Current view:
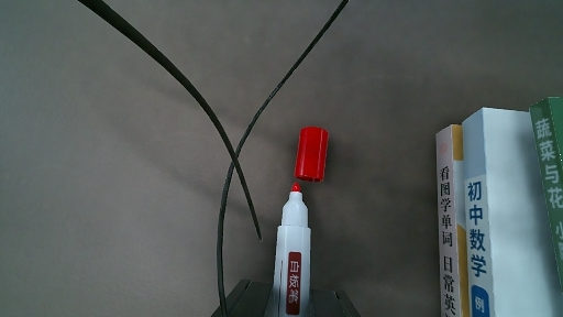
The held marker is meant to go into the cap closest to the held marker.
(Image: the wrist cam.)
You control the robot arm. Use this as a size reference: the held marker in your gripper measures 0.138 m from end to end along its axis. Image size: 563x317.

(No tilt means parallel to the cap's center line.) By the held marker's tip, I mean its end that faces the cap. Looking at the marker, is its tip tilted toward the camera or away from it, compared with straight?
away

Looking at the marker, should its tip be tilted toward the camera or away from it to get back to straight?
toward

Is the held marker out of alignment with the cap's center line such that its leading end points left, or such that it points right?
left

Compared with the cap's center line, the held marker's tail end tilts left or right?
right

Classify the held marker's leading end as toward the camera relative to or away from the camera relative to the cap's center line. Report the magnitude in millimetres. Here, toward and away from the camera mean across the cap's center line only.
Hard to tell from this view: somewhere between 10.0 mm toward and 6.0 mm away. I'd look again from closer, or from another side.

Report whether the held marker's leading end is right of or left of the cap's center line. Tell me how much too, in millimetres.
left, 6.4 mm

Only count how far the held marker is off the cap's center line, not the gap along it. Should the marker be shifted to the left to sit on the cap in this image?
No
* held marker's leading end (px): (296, 182)
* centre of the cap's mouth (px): (308, 179)
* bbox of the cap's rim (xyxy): [296, 176, 320, 181]
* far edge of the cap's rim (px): (307, 181)
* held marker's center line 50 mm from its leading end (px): (291, 285)
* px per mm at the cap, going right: 1.8
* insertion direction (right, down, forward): [0.15, -0.96, 0.23]
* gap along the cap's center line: 3.6 mm
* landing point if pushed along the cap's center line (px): (297, 176)
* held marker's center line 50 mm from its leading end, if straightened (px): (282, 280)
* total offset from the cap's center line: 7.3 mm
